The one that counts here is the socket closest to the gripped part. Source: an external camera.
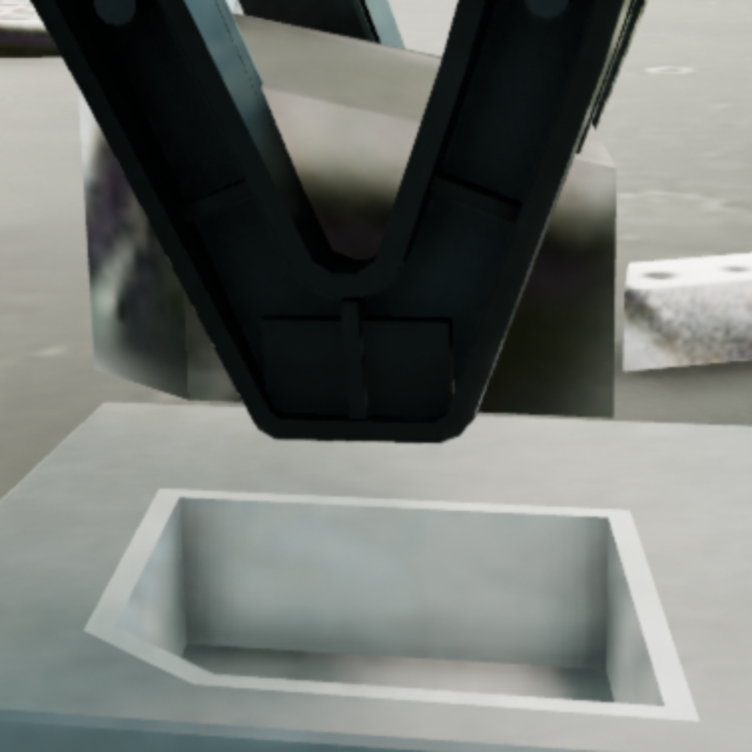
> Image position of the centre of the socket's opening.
(391, 588)
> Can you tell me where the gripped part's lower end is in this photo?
(358, 341)
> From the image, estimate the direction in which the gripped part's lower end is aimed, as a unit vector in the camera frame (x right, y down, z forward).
[0.03, 0.95, 0.31]
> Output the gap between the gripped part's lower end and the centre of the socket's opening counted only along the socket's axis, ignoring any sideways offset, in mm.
18.8
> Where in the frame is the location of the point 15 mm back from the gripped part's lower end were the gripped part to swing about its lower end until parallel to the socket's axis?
(354, 133)
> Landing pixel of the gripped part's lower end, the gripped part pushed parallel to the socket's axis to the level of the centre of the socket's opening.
(364, 585)
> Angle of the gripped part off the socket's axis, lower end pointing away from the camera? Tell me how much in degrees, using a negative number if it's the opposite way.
+0.1
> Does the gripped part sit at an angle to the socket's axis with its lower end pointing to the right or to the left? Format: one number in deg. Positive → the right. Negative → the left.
0.0
